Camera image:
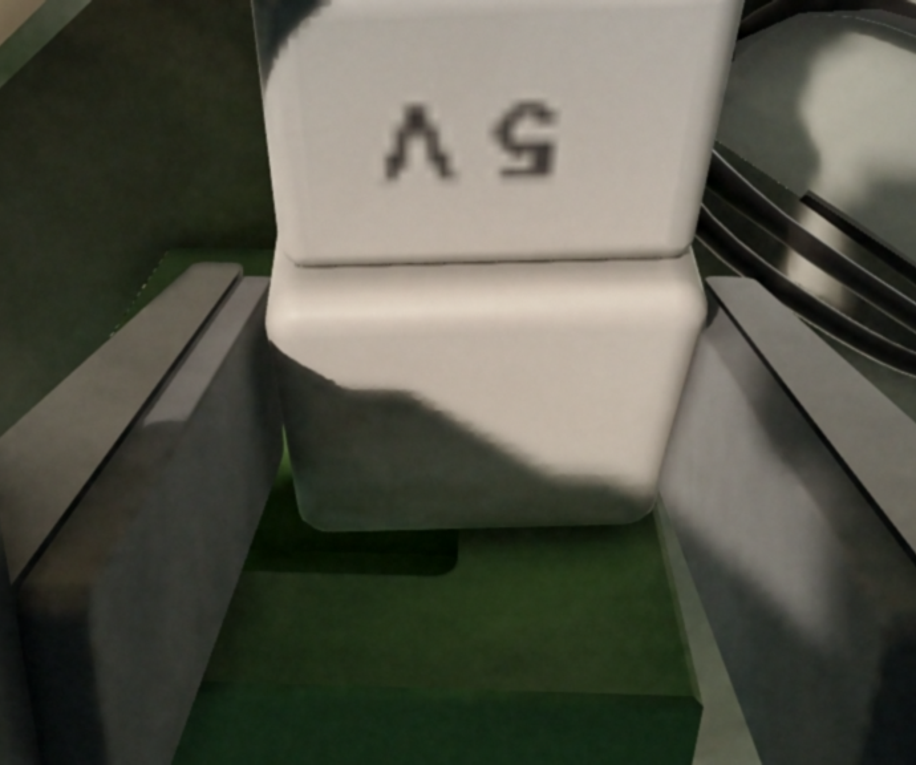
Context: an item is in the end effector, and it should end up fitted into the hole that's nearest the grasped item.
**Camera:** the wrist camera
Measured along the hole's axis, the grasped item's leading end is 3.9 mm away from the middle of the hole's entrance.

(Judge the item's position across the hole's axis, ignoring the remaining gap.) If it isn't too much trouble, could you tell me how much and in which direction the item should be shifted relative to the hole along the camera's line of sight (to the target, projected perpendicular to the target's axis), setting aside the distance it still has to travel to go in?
0.6 mm toward the camera
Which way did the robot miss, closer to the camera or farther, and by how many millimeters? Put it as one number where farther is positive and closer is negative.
+0.6 mm
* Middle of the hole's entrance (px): (281, 484)
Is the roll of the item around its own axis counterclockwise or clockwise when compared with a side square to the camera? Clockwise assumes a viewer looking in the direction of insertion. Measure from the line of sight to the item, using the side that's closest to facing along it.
Counterclockwise
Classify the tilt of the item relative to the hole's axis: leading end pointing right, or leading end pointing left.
Right
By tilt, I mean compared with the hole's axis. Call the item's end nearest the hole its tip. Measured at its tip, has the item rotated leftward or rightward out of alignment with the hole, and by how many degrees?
Rightward, 2°
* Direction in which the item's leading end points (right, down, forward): [0.01, 0.67, 0.74]
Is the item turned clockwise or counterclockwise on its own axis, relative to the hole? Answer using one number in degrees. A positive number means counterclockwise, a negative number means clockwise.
3
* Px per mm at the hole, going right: 9.9
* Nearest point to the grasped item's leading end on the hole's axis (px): (278, 453)
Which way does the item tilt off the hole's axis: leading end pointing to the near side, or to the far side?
Far side
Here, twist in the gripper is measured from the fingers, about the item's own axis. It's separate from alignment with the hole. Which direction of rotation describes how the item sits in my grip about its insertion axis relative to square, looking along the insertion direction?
Counterclockwise
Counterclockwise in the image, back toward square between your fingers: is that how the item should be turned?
No
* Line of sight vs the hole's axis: 53 degrees
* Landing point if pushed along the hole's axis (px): (471, 472)
